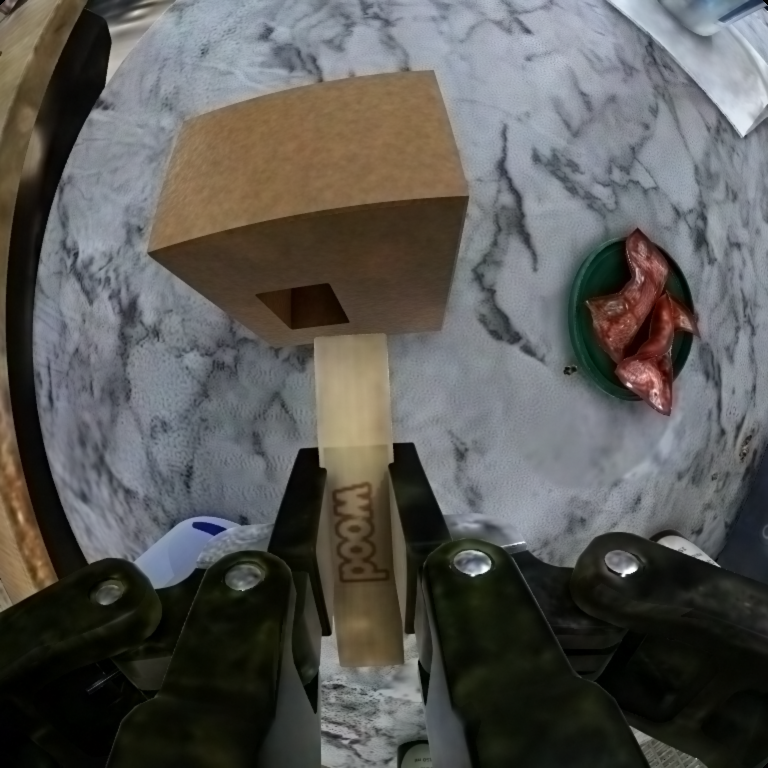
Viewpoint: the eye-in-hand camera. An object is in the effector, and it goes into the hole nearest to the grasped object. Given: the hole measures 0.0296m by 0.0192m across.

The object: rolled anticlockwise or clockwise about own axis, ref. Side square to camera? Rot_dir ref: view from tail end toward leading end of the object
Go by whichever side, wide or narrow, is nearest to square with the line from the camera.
anticlockwise
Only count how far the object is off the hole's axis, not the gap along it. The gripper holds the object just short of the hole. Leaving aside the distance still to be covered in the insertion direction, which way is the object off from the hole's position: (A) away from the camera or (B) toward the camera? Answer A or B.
B
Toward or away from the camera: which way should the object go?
Away from the camera
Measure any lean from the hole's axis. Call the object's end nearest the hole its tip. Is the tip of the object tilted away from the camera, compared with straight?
No
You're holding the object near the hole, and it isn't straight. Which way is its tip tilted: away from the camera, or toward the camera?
toward
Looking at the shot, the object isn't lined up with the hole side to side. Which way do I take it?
Left
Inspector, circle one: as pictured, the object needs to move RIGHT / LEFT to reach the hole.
Left
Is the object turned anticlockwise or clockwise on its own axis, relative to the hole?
clockwise
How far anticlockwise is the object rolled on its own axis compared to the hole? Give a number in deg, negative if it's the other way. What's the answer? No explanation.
-7
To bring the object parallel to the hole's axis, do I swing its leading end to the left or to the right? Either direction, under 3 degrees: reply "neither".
neither
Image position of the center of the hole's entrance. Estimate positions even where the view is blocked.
(307, 309)
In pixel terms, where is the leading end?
(352, 346)
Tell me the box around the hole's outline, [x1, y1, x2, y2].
[254, 282, 350, 329]
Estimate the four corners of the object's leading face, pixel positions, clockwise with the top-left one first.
(313, 336), (386, 332), (382, 354), (327, 357)
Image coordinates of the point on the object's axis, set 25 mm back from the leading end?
(358, 454)
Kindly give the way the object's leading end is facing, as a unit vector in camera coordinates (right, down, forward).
[-0.06, -0.99, 0.09]
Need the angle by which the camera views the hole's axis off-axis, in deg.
68 degrees
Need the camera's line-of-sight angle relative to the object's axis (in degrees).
79 degrees
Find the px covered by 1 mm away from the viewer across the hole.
1.4
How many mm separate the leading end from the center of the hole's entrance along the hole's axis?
15 mm
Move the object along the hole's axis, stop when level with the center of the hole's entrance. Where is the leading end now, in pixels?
(349, 288)
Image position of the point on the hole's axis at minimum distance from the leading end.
(308, 362)
